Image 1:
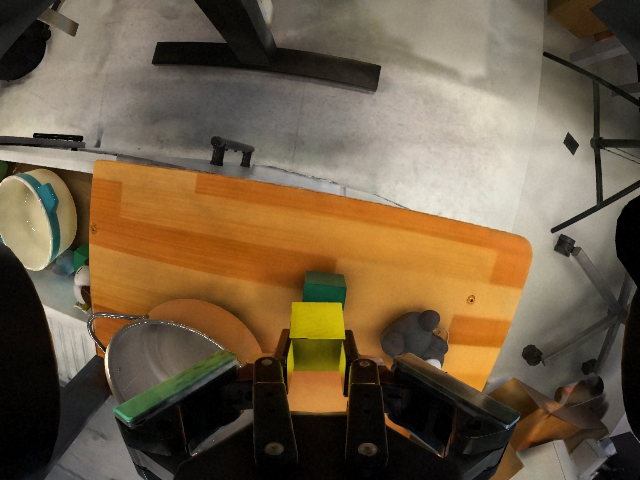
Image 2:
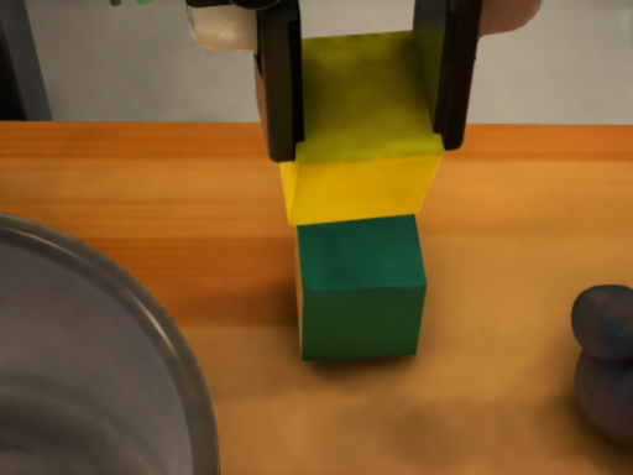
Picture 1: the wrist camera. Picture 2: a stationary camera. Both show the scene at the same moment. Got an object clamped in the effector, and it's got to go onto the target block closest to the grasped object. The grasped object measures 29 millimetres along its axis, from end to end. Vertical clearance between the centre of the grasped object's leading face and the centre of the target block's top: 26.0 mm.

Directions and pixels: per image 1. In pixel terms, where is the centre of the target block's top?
x=323, y=305
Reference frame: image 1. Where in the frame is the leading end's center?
x=316, y=319
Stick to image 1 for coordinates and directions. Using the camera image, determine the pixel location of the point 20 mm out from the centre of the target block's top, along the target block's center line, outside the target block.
x=323, y=317
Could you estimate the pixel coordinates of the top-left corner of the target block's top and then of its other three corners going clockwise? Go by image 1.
x=303, y=282, x=347, y=287, x=341, y=326, x=299, y=321
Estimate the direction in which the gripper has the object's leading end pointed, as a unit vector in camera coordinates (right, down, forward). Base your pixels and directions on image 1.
[-0.02, -0.49, 0.87]
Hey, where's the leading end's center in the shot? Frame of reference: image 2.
x=343, y=162
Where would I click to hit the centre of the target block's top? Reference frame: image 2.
x=359, y=240
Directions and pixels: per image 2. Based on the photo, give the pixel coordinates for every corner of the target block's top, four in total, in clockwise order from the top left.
x=294, y=197, x=411, y=192, x=428, y=285, x=301, y=292
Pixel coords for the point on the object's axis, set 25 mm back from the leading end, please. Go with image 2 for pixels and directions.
x=358, y=105
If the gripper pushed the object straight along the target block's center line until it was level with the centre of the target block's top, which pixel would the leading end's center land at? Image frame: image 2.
x=339, y=237
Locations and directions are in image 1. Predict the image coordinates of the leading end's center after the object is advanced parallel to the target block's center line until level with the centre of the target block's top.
x=316, y=303
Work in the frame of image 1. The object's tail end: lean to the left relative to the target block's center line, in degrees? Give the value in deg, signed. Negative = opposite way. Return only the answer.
-1.2
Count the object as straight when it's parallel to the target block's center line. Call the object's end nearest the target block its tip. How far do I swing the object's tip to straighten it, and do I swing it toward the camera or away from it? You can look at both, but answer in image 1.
17.7°, away from the camera
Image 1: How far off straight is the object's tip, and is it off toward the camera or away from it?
17.7°, toward the camera
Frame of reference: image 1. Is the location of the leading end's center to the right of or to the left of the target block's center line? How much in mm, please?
Left, 4 mm
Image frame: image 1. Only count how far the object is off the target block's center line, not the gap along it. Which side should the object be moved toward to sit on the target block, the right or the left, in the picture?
right
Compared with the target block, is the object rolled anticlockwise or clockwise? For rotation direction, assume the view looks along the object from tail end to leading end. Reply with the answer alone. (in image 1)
Anticlockwise
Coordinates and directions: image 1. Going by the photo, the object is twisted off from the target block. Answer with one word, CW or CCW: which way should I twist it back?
CW
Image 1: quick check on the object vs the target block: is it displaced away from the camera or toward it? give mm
toward the camera, 2 mm
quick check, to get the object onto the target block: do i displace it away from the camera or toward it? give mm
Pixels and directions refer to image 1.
away from the camera, 2 mm
